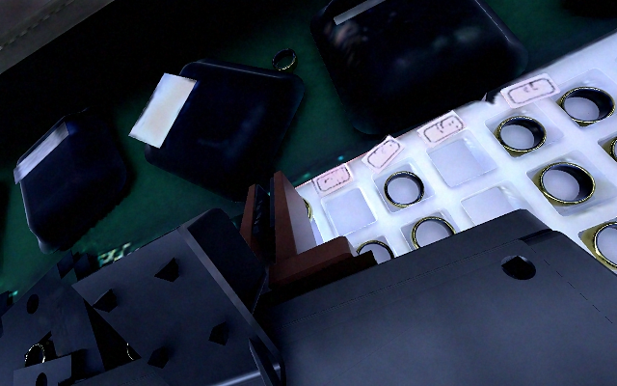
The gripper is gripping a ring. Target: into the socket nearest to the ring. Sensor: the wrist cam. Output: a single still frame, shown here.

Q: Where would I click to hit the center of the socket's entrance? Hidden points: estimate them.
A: [297, 232]
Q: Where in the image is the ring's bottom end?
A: [295, 213]
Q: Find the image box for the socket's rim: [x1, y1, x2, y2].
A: [272, 205, 324, 261]
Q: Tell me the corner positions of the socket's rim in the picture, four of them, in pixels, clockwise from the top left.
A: [272, 222], [308, 205], [324, 243], [286, 261]
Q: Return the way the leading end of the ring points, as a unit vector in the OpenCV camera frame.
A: [0.27, 0.09, 0.96]
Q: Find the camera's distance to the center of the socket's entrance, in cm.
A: 14.9 cm
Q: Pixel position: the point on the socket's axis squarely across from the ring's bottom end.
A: [295, 231]
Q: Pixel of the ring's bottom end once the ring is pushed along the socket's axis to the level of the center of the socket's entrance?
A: [298, 214]
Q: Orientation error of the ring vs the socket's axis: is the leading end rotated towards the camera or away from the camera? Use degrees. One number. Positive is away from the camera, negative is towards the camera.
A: +4
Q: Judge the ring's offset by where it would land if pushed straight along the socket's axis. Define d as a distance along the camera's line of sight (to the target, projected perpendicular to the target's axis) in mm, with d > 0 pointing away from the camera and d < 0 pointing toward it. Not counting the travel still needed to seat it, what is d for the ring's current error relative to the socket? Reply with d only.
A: 4.3
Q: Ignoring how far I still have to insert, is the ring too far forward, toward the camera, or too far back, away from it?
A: It's too far back.
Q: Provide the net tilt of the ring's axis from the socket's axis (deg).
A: 10 degrees
